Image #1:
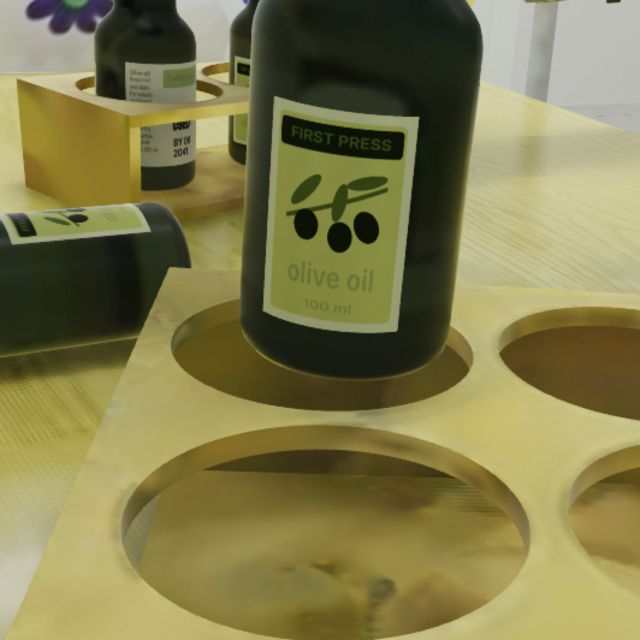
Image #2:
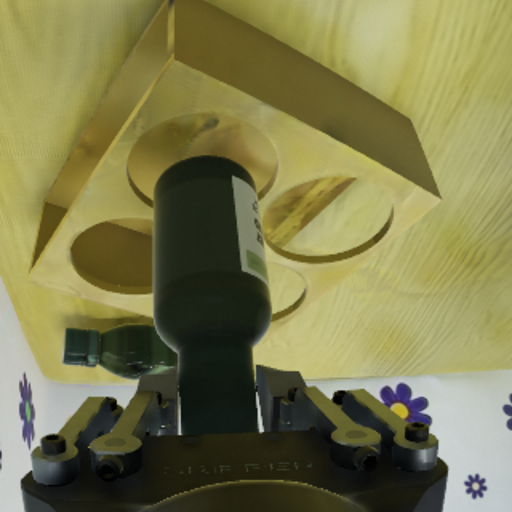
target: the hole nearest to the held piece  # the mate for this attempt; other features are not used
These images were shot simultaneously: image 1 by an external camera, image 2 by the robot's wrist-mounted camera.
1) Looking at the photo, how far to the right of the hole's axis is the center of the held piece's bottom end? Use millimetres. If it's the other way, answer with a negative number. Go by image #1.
4.2
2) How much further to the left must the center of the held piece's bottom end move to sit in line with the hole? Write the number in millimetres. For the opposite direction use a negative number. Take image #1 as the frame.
4.2
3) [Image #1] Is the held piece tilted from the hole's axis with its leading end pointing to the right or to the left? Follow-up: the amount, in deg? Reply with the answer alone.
1 deg left
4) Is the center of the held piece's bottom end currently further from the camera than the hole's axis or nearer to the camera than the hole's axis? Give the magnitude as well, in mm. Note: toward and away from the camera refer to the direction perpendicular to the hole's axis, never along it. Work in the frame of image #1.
5.3 mm nearer
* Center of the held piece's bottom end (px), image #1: (344, 343)
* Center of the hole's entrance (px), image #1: (325, 344)
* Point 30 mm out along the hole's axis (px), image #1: (331, 220)
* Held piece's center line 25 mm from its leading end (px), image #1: (352, 239)
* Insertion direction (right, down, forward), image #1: [-0.10, 0.92, 0.38]
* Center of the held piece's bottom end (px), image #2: (204, 186)
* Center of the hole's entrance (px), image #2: (202, 171)
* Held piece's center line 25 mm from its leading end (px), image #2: (207, 228)
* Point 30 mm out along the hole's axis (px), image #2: (204, 221)
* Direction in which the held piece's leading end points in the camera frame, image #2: [-0.04, -0.85, 0.53]
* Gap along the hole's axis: 2.8 mm
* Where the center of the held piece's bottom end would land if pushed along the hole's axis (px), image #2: (204, 181)
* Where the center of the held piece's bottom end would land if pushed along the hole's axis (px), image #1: (343, 355)
